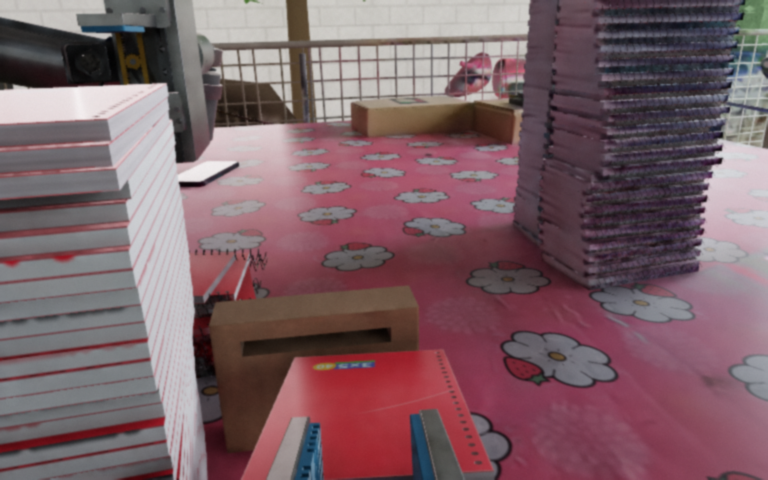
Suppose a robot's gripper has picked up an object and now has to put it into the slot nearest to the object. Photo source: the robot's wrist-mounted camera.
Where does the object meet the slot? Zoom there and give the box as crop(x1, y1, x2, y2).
crop(130, 20, 590, 480)
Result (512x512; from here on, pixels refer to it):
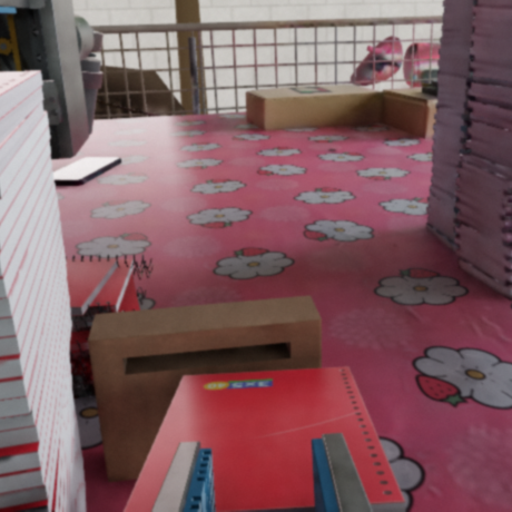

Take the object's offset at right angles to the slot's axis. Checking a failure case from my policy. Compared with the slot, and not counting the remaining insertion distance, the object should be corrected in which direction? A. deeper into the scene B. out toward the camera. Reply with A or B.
B

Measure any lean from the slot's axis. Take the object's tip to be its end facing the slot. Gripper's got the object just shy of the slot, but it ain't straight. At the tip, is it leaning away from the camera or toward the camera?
Away

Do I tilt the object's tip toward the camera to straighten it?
Yes.

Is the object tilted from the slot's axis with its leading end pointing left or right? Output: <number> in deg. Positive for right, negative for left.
6

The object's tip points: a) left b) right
b

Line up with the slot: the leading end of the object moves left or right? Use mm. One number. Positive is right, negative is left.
-27

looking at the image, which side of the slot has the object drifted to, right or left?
right

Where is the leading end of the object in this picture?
(266, 376)

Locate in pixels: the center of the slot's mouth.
(208, 358)

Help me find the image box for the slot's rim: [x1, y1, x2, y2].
[122, 342, 290, 374]

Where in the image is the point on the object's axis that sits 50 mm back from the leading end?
(265, 415)

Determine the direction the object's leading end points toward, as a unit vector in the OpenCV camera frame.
[-0.02, -0.10, 0.99]

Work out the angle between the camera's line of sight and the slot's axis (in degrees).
29°

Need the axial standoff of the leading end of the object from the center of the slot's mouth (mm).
19 mm

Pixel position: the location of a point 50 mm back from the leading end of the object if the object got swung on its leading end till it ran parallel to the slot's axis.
(281, 440)

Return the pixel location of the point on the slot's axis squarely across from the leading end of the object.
(210, 377)

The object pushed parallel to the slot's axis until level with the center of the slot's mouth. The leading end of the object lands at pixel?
(261, 357)

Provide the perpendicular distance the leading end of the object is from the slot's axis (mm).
27 mm
